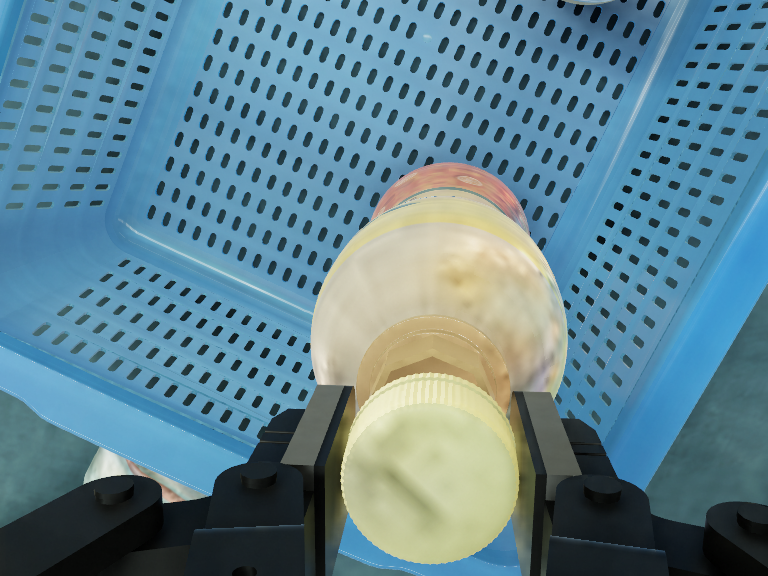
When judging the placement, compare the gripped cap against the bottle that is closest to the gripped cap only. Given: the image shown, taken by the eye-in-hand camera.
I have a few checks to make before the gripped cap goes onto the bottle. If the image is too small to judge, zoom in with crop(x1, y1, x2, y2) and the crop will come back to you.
crop(220, 270, 510, 560)
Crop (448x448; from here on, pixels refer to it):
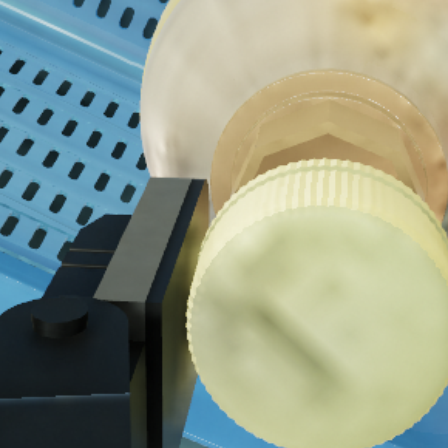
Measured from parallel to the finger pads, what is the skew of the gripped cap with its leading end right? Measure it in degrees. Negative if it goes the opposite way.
0
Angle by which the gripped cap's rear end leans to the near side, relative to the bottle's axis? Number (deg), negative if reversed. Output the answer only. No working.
1
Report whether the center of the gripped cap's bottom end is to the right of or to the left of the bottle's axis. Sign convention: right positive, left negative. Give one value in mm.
0.5
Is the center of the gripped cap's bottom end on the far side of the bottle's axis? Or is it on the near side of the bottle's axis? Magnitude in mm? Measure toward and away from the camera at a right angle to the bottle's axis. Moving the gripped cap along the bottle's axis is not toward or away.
Far side, 3.8 mm
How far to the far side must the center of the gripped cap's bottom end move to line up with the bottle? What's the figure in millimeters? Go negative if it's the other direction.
-3.8
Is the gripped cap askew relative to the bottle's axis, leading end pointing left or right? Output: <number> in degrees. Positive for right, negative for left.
-1
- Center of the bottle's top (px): (325, 219)
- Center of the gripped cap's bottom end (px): (326, 282)
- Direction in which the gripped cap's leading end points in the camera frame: [0.07, -0.20, 0.98]
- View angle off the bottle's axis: 21°
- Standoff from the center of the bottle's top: 10.3 mm
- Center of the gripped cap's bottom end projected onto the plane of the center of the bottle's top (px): (327, 248)
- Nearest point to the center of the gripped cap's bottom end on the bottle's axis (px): (323, 251)
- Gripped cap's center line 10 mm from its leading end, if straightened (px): (324, 319)
